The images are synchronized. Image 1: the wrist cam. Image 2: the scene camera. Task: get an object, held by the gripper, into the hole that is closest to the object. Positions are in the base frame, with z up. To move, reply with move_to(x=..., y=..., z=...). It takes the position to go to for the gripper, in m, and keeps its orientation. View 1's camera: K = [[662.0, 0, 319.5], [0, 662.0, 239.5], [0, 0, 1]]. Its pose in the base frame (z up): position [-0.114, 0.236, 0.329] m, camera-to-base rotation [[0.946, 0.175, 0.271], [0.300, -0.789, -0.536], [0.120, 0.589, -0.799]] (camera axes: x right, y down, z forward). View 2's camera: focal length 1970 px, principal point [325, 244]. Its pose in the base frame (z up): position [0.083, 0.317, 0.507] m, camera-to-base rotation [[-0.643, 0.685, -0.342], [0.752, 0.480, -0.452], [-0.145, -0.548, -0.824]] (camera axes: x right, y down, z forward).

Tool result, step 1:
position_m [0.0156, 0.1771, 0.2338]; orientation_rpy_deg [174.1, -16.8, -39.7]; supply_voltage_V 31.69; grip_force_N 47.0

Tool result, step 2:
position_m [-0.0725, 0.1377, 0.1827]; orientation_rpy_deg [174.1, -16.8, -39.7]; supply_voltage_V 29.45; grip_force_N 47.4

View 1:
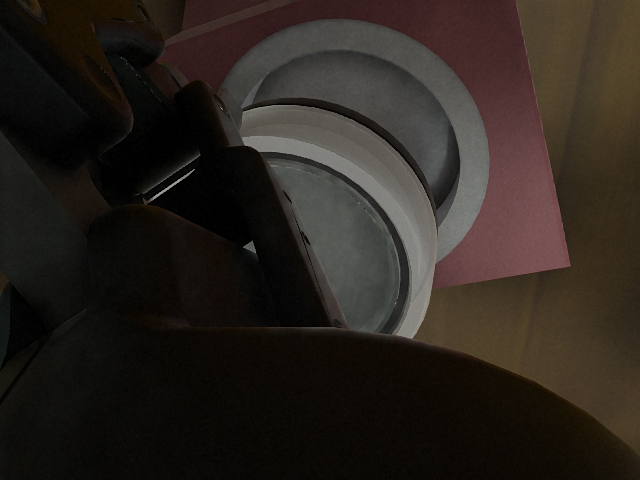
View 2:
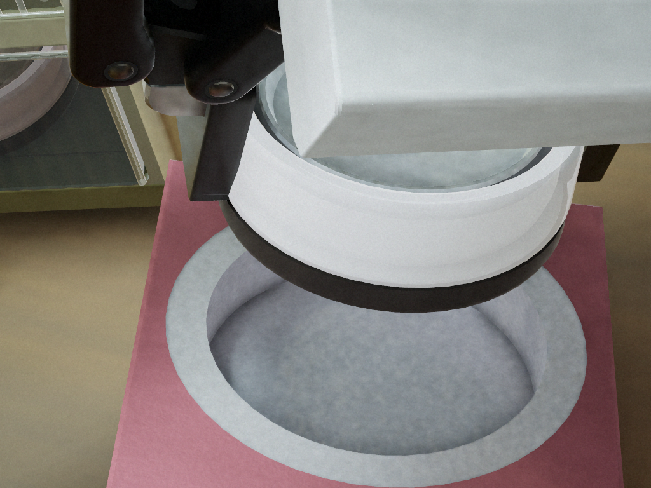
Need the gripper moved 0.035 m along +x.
move_to(x=-0.0375, y=0.1377, z=0.1827)

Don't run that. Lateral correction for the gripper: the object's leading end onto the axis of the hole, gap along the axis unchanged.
move_to(x=-0.0705, y=0.1409, z=0.1834)

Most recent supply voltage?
29.45 V
